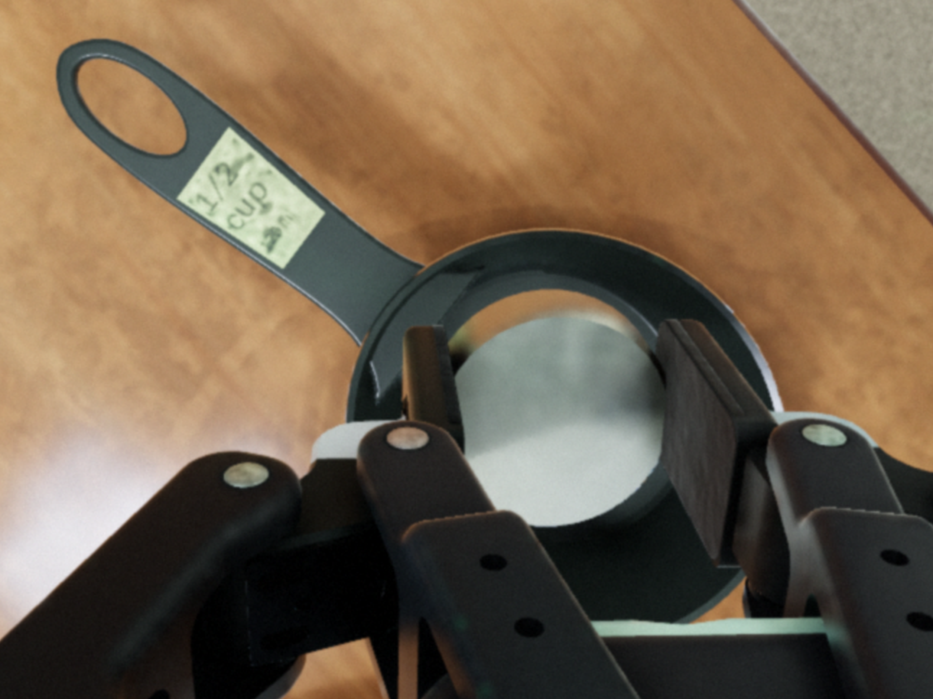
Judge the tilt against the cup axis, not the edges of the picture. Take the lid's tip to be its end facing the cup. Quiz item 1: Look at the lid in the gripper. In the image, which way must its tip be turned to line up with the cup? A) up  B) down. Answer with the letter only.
B

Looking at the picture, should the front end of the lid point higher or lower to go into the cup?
lower

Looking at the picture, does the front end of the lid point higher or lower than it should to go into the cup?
higher

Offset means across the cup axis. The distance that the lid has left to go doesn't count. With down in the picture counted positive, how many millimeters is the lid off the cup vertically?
-16 mm

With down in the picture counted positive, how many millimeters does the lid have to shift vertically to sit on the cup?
16 mm

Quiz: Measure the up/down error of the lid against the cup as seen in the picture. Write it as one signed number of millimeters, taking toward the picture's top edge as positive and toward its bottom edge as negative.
+16 mm

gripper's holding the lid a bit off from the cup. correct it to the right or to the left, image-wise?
to the right

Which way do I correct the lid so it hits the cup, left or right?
right

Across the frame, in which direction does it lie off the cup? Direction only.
left

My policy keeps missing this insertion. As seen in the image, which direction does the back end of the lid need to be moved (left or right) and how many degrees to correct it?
Left, 5 degrees

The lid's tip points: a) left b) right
a
